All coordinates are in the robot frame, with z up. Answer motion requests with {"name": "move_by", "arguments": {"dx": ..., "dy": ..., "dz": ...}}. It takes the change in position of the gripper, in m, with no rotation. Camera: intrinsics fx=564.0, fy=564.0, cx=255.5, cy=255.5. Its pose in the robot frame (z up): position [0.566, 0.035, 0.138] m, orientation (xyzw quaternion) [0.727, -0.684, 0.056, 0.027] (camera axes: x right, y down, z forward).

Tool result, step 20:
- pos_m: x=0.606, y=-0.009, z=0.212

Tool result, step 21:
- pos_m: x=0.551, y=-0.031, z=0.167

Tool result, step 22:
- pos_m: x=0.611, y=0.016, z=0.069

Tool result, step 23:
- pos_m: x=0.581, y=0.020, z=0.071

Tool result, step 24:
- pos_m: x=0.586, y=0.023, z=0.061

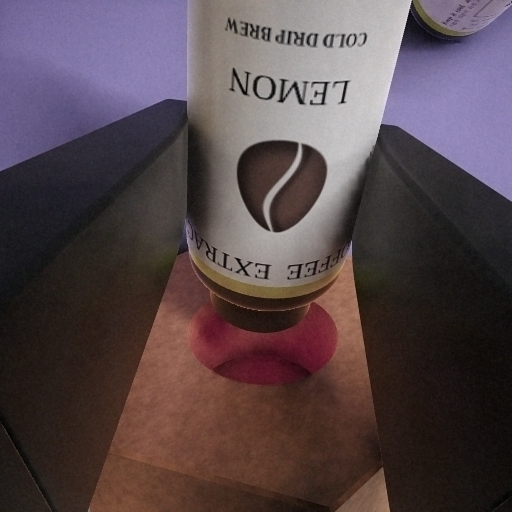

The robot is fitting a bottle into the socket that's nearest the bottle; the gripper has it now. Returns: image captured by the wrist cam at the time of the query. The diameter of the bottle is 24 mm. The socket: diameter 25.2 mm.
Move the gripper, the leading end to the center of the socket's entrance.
{"name": "move_by", "arguments": {"dx": -0.006, "dy": -0.001, "dz": -0.004}}
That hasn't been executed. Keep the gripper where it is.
{"name": "move_by", "arguments": {"dx": 0.000, "dy": 0.000, "dz": 0.000}}
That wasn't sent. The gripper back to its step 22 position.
{"name": "move_by", "arguments": {"dx": 0.025, "dy": -0.007, "dz": 0.008}}
